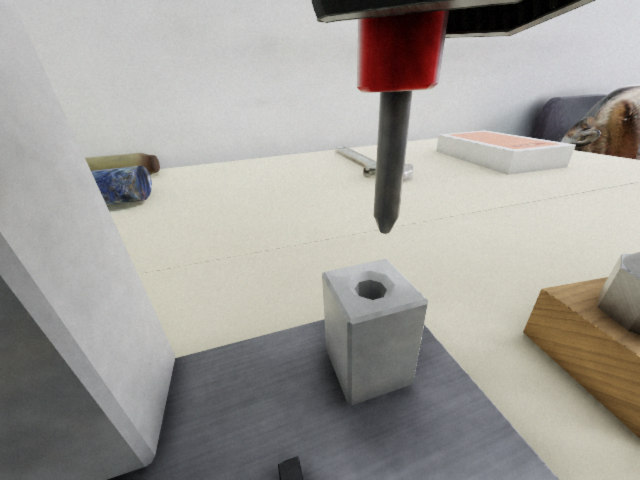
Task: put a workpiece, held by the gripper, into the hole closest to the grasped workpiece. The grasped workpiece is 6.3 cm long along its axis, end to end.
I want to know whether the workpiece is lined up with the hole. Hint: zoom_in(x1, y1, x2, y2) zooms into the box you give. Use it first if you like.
zoom_in(250, 110, 480, 340)
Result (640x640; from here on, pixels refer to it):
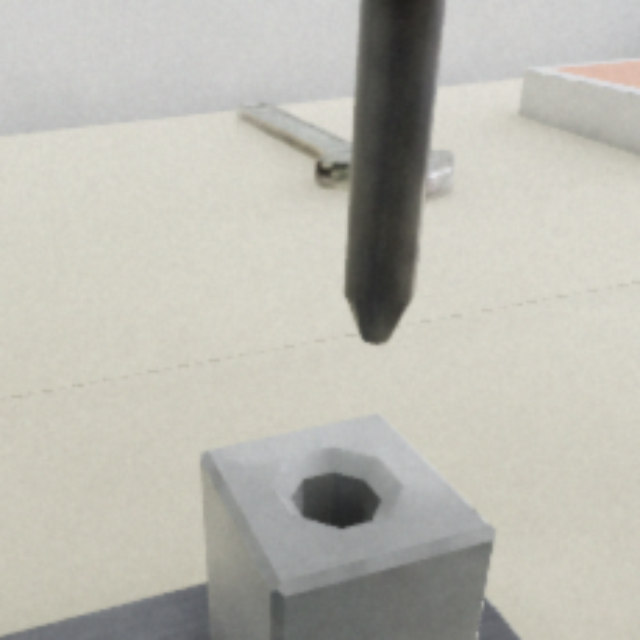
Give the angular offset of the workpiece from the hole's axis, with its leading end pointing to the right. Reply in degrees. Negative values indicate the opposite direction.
0
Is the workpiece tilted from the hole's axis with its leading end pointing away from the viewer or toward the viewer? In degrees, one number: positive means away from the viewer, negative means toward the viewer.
1
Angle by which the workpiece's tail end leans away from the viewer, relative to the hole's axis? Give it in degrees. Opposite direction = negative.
-1
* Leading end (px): (375, 340)
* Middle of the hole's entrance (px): (336, 484)
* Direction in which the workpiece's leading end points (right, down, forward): [0.05, 0.87, 0.49]
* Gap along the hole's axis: 17 mm
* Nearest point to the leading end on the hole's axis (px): (343, 340)
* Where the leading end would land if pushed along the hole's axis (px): (365, 485)
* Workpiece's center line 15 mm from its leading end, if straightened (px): (386, 185)
